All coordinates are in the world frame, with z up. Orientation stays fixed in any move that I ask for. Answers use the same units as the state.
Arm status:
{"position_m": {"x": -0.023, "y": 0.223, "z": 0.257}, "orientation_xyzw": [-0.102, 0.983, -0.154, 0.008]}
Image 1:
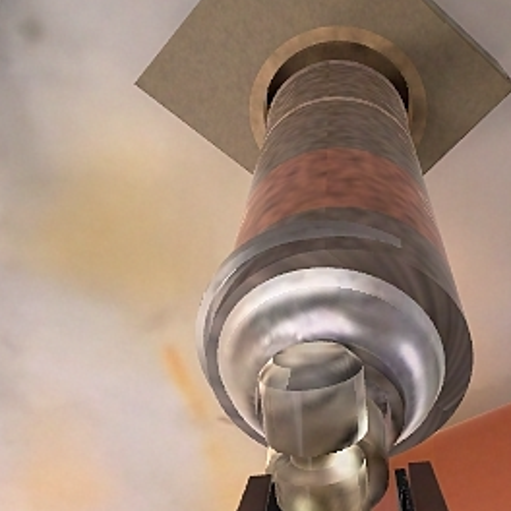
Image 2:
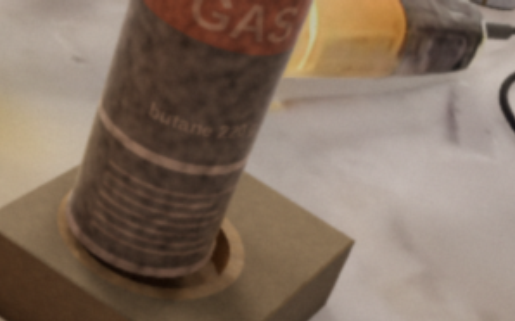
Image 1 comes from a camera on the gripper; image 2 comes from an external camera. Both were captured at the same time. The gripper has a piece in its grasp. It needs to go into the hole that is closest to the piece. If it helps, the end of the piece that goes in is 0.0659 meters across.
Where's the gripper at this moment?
{"x": -0.023, "y": 0.223, "z": 0.257}
